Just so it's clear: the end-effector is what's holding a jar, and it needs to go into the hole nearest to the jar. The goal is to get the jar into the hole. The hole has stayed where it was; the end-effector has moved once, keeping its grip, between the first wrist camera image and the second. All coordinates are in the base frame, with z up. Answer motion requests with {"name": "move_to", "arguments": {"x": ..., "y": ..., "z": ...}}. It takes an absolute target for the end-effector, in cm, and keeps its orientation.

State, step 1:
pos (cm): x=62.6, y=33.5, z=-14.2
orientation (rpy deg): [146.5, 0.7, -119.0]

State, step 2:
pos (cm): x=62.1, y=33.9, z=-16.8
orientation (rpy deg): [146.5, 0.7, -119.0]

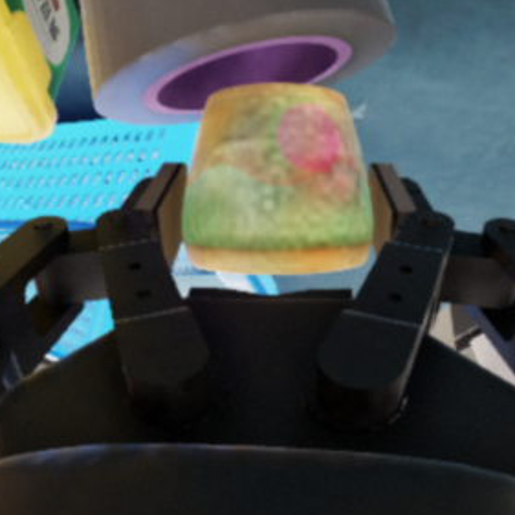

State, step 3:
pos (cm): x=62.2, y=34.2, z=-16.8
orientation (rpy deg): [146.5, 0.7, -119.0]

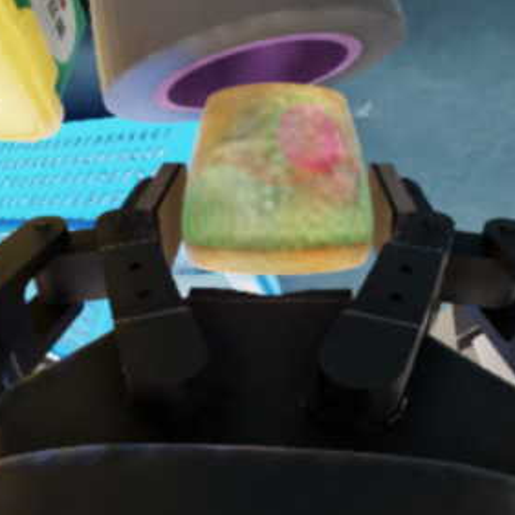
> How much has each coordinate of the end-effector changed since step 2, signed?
x=0.1, y=0.3, z=0.0
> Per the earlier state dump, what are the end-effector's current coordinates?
x=62.2, y=34.2, z=-16.8
